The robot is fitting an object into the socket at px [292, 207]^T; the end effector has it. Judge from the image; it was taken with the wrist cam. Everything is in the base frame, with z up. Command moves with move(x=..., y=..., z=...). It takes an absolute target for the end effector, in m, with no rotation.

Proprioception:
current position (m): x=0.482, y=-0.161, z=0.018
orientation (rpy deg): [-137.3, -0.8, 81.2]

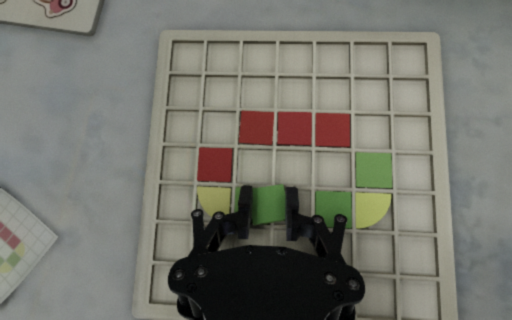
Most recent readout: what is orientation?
[-137.3, -0.8, 81.2]

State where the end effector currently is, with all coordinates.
x=0.482, y=-0.161, z=0.018
